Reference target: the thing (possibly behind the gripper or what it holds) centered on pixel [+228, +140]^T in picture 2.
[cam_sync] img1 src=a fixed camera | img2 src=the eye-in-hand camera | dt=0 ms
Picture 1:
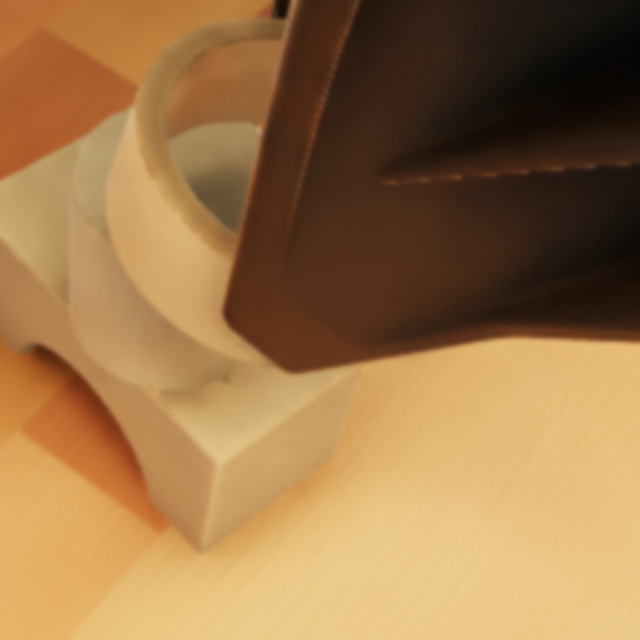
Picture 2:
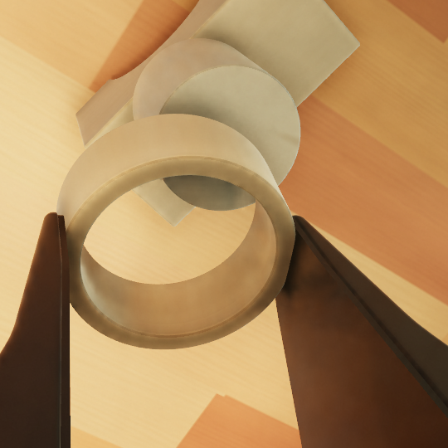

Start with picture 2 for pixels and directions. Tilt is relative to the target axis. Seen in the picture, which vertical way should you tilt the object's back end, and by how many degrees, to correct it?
Up, 11°
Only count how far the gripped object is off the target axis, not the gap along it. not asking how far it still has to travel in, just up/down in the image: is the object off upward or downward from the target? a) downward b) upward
a
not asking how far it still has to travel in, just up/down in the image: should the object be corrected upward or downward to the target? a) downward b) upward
b
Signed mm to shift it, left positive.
-13 mm
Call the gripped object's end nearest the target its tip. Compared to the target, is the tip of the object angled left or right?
Right.
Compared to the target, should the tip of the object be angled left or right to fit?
Left.
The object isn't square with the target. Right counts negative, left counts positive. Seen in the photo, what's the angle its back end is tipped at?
2°
